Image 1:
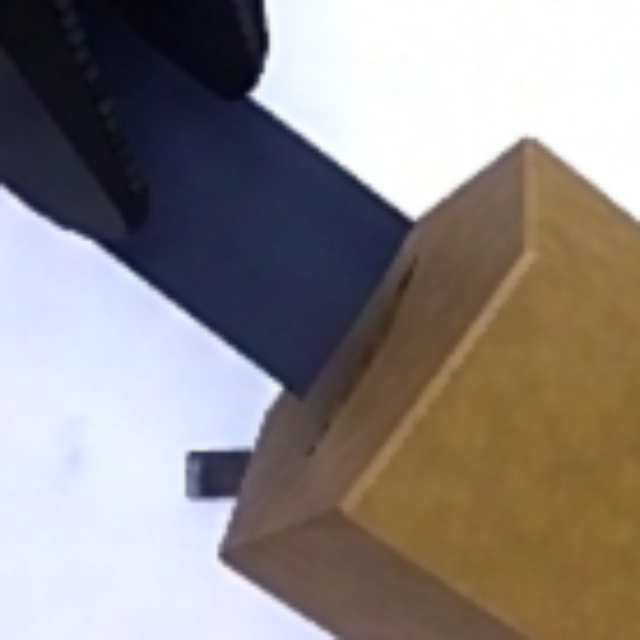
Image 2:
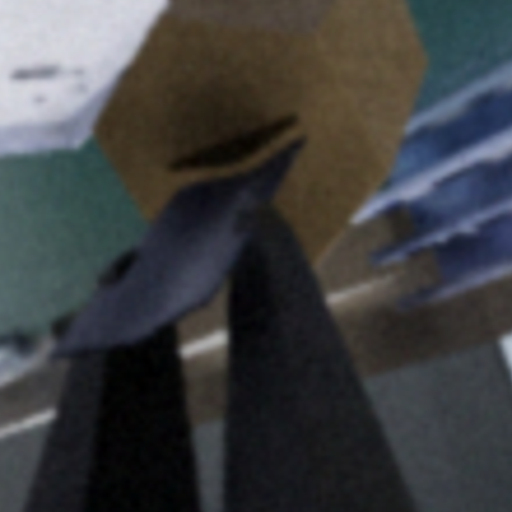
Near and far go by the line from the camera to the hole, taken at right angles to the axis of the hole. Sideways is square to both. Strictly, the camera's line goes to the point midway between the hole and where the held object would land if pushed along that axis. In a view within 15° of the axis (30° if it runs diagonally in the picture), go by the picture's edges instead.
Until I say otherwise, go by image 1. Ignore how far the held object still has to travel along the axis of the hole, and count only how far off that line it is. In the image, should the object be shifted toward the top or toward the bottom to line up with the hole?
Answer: Toward the bottom
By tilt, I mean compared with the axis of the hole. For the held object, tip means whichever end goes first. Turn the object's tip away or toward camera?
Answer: away
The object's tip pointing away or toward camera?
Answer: toward
